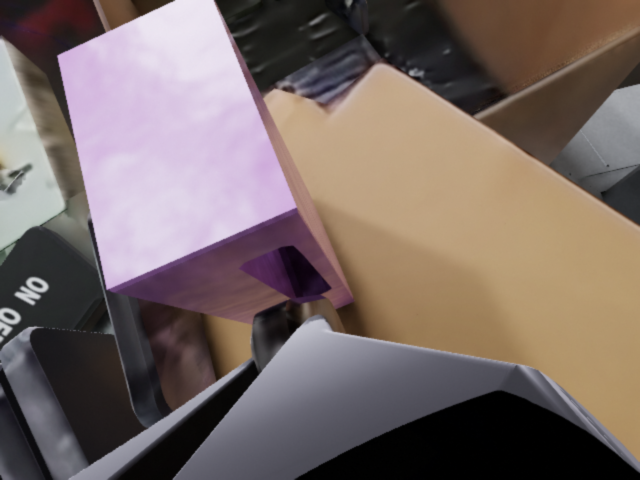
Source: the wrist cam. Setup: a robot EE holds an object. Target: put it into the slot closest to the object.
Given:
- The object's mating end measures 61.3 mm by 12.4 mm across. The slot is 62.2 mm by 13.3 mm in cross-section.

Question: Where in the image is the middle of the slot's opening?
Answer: (296, 280)
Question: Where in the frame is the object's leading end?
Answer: (293, 301)
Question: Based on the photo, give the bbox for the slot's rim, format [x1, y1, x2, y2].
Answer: [235, 241, 332, 303]
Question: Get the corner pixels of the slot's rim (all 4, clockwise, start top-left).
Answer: (235, 266), (292, 241), (332, 289), (298, 303)
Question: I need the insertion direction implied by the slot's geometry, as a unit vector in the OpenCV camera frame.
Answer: [-0.36, -0.88, 0.32]
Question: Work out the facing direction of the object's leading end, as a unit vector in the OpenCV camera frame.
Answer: [-0.39, -0.91, 0.16]
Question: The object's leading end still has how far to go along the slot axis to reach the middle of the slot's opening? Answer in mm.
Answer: 5.6 mm
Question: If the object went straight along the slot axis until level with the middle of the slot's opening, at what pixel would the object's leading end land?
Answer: (287, 282)
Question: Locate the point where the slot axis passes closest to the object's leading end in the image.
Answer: (303, 299)
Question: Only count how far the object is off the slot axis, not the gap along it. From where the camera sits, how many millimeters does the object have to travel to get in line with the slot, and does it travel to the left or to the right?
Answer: 2.7 mm, to the right
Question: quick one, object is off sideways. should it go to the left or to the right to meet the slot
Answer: to the right
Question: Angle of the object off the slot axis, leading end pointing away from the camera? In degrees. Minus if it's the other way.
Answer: -9
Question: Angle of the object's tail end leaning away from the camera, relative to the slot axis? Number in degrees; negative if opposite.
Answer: 9
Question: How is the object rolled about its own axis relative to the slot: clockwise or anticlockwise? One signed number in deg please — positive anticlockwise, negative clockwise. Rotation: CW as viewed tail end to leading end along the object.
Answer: 4
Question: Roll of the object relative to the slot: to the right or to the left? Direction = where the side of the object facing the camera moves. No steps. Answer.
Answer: left
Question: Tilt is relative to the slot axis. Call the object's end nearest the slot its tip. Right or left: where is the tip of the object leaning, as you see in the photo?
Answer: left
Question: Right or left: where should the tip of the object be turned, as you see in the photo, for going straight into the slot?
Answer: right
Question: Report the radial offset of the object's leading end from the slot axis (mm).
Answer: 3.1 mm
